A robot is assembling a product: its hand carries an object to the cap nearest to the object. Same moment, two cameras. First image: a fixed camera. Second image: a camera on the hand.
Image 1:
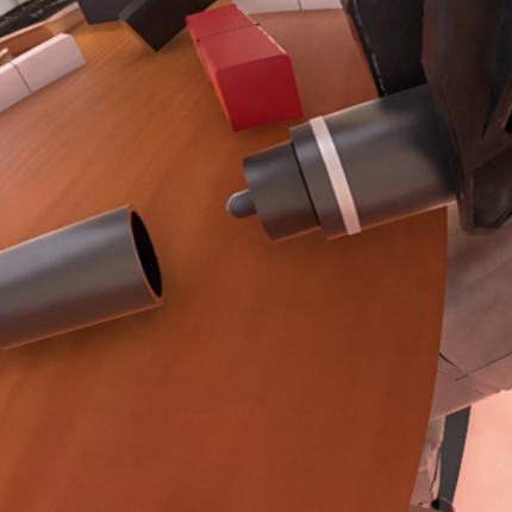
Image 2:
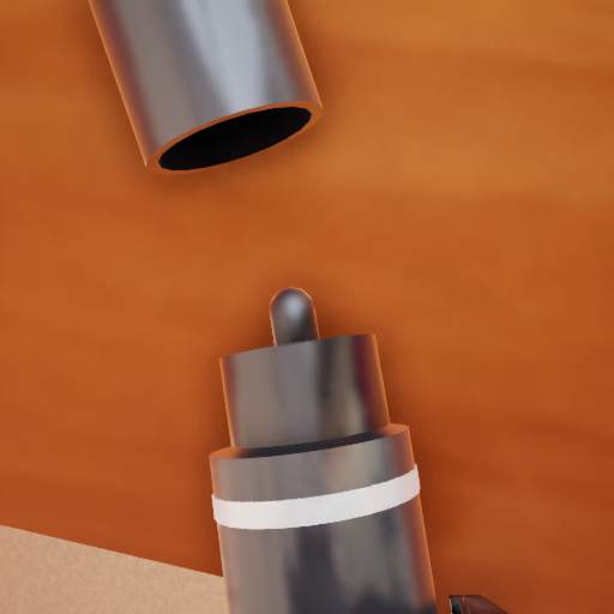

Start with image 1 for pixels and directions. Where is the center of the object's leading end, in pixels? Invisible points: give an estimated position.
(227, 210)
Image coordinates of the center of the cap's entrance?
(147, 253)
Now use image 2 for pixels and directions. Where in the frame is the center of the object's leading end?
(288, 287)
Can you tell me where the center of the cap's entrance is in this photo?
(236, 140)
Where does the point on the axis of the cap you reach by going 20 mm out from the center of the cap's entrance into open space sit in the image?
(292, 306)
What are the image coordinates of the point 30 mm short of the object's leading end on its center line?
(328, 573)
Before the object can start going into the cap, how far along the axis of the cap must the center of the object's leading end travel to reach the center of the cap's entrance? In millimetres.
18 mm
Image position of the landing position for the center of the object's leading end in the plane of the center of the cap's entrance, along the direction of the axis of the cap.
(235, 131)
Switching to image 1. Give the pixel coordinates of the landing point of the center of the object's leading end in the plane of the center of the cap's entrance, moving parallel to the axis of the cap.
(140, 238)
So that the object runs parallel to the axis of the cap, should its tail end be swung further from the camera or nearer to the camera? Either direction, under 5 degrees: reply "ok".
further
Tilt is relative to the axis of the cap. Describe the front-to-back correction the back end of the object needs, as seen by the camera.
Leaning away from the camera
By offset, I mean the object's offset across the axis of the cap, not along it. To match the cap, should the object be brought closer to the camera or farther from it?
Farther
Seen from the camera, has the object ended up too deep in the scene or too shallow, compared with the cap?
Too shallow
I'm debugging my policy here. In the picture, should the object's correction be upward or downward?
Downward
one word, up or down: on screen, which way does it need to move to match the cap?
down
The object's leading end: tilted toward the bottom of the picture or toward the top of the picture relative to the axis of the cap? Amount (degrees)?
down, 1 degree
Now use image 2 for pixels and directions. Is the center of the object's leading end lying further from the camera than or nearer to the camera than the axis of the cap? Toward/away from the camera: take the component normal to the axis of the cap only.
nearer
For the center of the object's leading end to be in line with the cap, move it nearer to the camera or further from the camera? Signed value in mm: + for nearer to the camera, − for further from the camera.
-4
